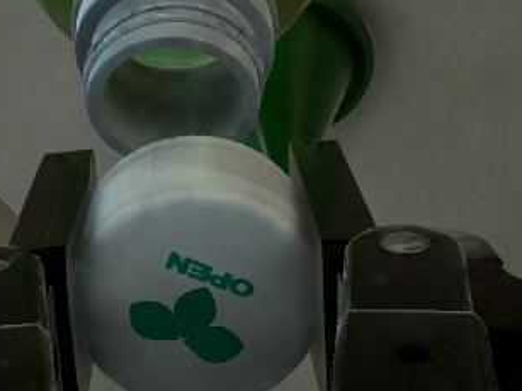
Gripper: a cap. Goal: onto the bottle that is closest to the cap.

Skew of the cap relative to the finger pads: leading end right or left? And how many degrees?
0°
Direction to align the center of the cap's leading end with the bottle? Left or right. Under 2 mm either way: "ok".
Left
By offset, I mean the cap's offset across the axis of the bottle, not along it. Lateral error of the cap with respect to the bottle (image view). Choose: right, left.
Right
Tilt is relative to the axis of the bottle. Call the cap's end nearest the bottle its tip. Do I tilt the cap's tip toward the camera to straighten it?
Yes.
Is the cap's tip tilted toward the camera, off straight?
No.
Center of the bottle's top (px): (172, 105)
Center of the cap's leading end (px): (195, 240)
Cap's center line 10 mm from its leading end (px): (196, 276)
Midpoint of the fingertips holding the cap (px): (195, 215)
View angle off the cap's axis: 26°
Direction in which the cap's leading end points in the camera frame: [0.04, -0.33, 0.94]
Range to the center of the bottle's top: 17.7 cm
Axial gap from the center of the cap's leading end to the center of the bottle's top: 26.7 mm
